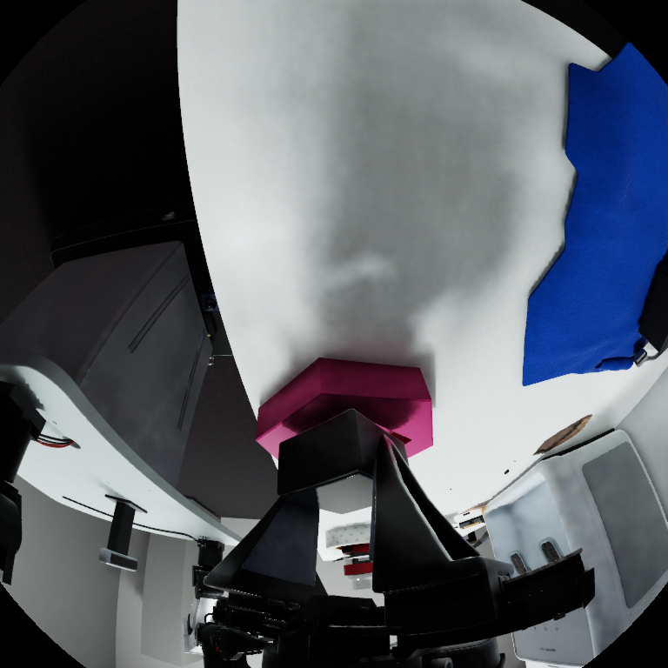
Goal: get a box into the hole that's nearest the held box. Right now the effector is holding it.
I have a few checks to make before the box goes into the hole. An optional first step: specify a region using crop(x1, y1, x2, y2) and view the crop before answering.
crop(160, 260, 450, 550)
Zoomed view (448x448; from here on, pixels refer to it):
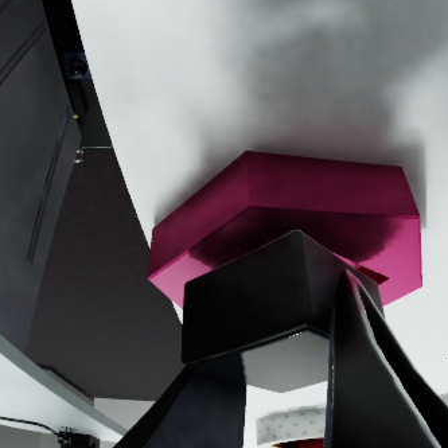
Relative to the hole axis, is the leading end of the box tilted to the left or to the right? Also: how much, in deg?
0.8° right
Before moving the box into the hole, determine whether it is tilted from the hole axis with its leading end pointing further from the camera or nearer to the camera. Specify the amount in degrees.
1.1° further
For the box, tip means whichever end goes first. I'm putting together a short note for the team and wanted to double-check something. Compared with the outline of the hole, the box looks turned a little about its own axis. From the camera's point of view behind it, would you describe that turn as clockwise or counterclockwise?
Clockwise
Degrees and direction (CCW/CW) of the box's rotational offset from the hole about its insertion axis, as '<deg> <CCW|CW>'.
7.9 CW
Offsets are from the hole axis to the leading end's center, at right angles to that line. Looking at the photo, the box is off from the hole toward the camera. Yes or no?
Yes
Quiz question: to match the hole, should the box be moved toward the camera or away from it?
Away from it
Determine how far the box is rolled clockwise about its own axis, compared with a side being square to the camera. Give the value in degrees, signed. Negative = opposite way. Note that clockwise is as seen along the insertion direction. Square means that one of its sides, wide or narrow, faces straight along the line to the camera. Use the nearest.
-35.1
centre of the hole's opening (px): (297, 289)
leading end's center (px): (284, 284)
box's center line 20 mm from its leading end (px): (288, 337)
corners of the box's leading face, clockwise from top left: (182, 281), (297, 225), (378, 281), (274, 324)
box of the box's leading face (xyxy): [182, 225, 378, 324]
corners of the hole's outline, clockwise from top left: (199, 295), (297, 236), (391, 278), (297, 325)
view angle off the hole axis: 63.4°
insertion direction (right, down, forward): [-0.07, -0.65, 0.76]
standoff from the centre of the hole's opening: 8.1 mm
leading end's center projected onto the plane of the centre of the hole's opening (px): (281, 264)
